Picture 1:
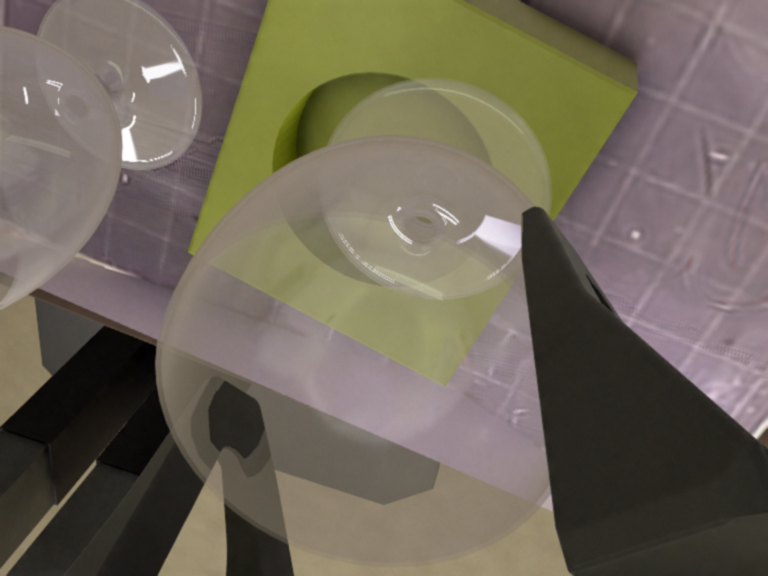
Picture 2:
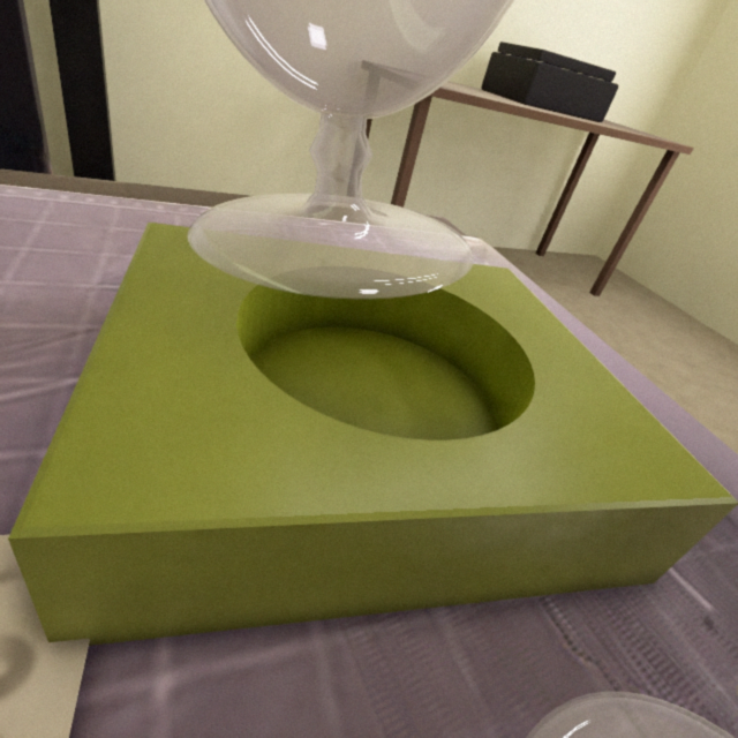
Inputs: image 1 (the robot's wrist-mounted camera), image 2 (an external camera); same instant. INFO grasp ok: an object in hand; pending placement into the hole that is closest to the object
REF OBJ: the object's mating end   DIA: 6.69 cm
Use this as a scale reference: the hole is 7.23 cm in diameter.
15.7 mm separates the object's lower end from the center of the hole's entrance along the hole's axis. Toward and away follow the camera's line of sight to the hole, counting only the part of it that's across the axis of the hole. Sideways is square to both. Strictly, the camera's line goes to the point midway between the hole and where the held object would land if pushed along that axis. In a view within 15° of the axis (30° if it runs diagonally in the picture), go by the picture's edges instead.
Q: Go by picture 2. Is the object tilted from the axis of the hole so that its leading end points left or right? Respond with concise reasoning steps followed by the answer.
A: Leading end at [335, 239]
30 mm back along its center line: [344, 96]
If it were straight, that would be at [360, 100]
The difference has a component of 16.9 px left
At about 4.9 px/mm, that's 16.9 / 4.9 = 3.4 mm
Its back end leans asin(3.4 / 30) = 7° that way, so its leading end points right
=> right
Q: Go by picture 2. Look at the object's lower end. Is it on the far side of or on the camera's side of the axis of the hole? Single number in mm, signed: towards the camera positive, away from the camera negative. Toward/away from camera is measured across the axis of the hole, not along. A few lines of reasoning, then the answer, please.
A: Picture 2: leading end at [335, 239], hole at [390, 332]
Picture 1: leading end at [433, 194], hole at [380, 187]
Let g be the gap along the axis, d the offset away from picture 2's camera, and s the offset to the right in picture 2
s ≈ -18.2 mm
In picture 2 it looks 18.1 mm out along the axis: 0.87 g + 0.49 d + 0.05 s = 18.1
In picture 1 it looks 13.8 mm across the axis (right is positive): 0.99 d - 0.17 s = 13.8
Solving: g = 15.8 mm, d = 10.8 mm
=> -10.8
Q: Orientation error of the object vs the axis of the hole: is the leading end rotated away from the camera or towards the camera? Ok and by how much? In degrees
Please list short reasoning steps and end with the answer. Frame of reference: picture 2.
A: If it were straight, the object would be seen about 70° from end-on
It's seen about 71° from end-on
Its back end leans 71 - 70 = 1° away from the camera, so its leading end points towards the camera
=> towards, 1°
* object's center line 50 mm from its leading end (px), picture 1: [407, 269]
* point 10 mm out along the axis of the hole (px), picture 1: [371, 200]
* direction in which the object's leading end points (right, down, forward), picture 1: [0.17, -0.45, 0.88]
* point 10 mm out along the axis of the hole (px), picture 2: [400, 296]
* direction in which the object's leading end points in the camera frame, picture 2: [-0.10, 0.82, 0.56]
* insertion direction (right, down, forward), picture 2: [-0.21, 0.79, 0.57]
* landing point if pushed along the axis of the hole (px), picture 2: [324, 296]
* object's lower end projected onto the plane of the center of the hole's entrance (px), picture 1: [443, 174]
